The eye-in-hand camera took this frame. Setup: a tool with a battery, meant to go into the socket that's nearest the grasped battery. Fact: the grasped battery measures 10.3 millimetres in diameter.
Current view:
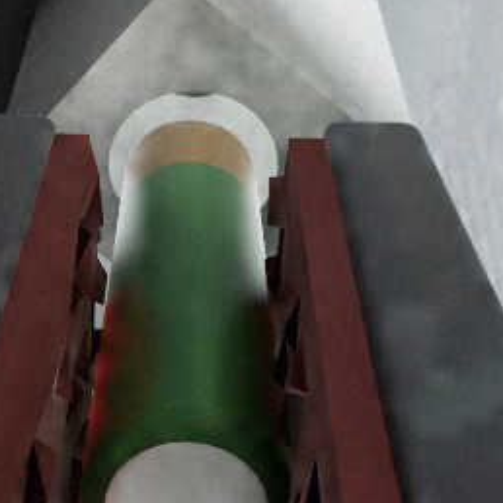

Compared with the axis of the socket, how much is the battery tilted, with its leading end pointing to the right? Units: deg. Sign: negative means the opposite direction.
0
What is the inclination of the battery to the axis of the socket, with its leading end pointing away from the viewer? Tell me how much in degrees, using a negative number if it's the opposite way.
+10
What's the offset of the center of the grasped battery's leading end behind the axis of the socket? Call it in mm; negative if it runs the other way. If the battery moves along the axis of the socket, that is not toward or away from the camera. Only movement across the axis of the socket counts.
-2.2
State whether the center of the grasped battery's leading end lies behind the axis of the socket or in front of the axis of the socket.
In front
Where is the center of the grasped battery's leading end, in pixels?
(189, 172)
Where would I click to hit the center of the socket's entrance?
(192, 166)
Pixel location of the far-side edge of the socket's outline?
(190, 236)
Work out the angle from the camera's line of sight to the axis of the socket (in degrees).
30°
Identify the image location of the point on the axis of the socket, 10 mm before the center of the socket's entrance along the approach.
(191, 232)
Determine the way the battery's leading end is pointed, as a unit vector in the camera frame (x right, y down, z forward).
[0.06, -0.40, 0.91]
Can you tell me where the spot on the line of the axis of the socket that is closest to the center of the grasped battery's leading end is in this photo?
(192, 195)
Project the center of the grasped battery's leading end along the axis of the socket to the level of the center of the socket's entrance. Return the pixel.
(190, 144)
